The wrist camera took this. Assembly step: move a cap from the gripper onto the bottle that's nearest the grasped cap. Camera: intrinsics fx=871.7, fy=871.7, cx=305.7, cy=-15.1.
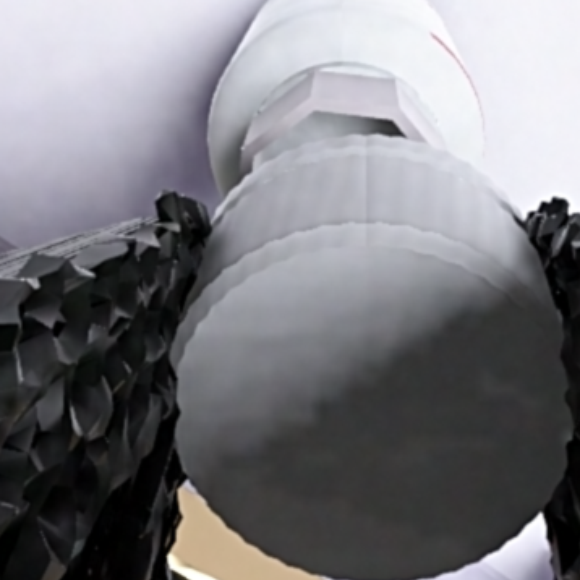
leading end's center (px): (368, 293)
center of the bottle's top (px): (342, 204)
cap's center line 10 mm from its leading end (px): (368, 372)
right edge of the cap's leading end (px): (546, 299)
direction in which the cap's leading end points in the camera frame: [0.07, -0.24, 0.97]
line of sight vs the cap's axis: 33 degrees
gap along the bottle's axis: 18.9 mm
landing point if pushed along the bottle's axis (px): (365, 203)
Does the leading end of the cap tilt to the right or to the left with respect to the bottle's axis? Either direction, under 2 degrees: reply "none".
none
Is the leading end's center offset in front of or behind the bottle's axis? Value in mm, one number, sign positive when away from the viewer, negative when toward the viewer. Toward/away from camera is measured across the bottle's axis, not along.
-0.2
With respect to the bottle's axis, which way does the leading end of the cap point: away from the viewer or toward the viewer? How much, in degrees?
5 degrees toward
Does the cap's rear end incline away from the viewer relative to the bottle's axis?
yes
